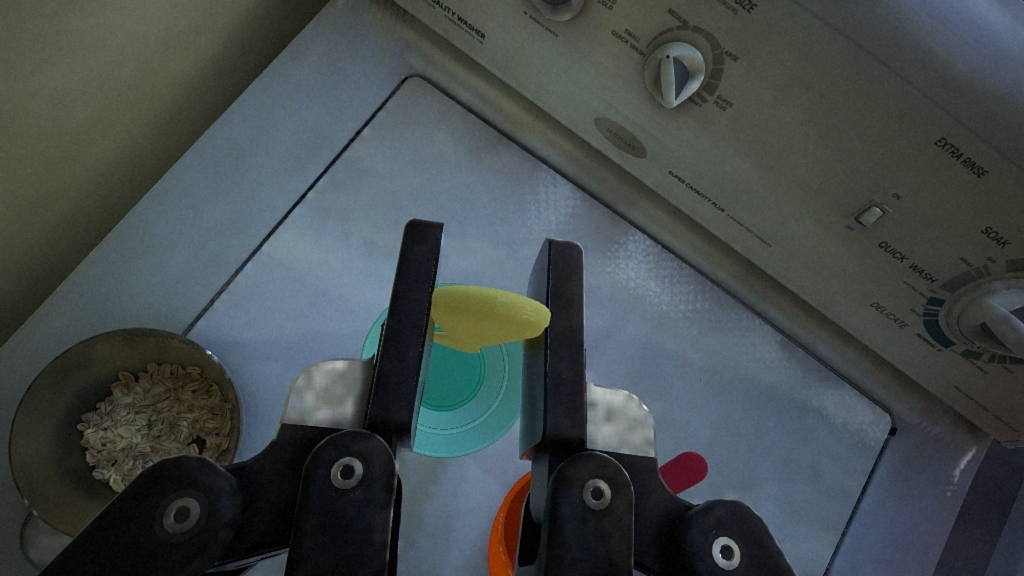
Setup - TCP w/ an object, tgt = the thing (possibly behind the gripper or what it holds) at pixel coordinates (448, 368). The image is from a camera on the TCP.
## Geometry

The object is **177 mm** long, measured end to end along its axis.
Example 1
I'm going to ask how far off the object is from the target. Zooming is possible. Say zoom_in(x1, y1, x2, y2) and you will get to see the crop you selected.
zoom_in(250, 176, 650, 576)
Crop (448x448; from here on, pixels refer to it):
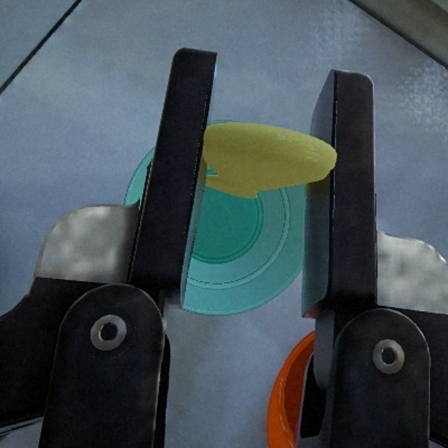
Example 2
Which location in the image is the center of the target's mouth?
(222, 215)
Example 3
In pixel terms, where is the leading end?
(242, 196)
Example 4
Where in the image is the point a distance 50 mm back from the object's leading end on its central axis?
(249, 191)
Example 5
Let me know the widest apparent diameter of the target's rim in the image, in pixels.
191 px
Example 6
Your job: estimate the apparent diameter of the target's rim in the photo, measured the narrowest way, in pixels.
186 px
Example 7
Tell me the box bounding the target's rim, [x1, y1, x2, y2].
[126, 123, 314, 312]
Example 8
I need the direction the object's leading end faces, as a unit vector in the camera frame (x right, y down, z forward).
[-0.13, 0.16, 0.98]
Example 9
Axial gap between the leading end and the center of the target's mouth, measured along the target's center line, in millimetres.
Hard to tell from nearly end-on: probably 0 to 27 mm. A look from the side would settle it.
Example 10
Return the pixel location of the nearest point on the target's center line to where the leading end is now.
(222, 215)
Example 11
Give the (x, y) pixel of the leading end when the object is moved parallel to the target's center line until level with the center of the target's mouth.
(242, 196)
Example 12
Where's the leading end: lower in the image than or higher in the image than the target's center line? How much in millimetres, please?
higher, 8.1 mm
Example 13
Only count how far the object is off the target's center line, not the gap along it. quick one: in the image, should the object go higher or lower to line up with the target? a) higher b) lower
b
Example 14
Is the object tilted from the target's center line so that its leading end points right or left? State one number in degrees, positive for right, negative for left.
1
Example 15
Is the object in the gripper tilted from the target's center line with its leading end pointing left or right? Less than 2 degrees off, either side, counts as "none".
none
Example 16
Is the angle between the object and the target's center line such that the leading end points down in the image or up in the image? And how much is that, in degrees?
0 degrees
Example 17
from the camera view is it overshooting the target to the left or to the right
to the right
